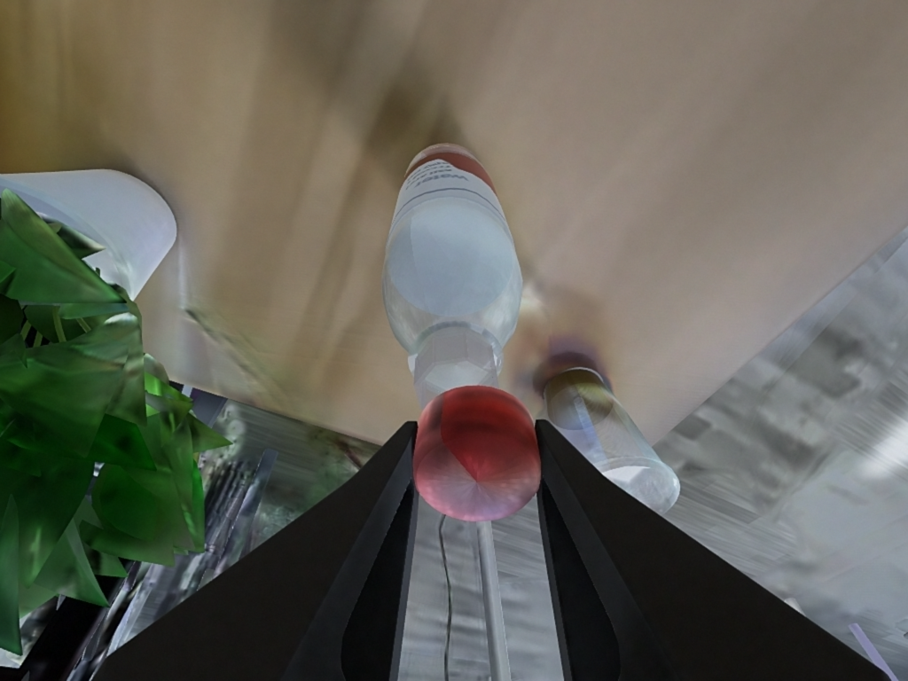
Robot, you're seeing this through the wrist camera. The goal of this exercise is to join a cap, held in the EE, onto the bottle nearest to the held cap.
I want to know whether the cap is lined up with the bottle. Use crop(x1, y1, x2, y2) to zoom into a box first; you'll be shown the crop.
crop(370, 300, 570, 500)
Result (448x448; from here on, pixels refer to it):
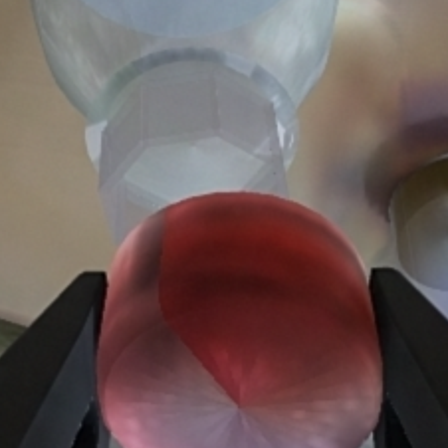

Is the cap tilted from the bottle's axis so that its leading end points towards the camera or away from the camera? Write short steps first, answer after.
Leading end at [237, 297]
10 mm back along its center line: [239, 358]
If it were straight, that would be at [244, 363]
The difference has a component of 5.1 px towards the camera
At about 5.64 px/mm, that's 5.1 / 5.64 = 0.9 mm
Its back end leans asin(0.9 / 10) = 5° that way, so its leading end points away from the camera
=> Away

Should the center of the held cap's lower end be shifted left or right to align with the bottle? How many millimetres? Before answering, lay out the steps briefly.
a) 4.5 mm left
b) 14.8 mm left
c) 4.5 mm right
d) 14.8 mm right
Leading end at [237, 297], bottle at [195, 205]
Gap along the axis ≈ 16.8 mm
Pushed straight on, it lands at [228, 204]
Its miss has a component of 33.1 px right
Scale that way ≈ 7.28 px/mm
Offset = 33.1 / 7.28 = 4.5 mm
=> a
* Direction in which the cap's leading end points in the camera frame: [0.03, -0.51, 0.86]
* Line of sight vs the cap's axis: 43 degrees
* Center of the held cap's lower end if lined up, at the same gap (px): [200, 297]
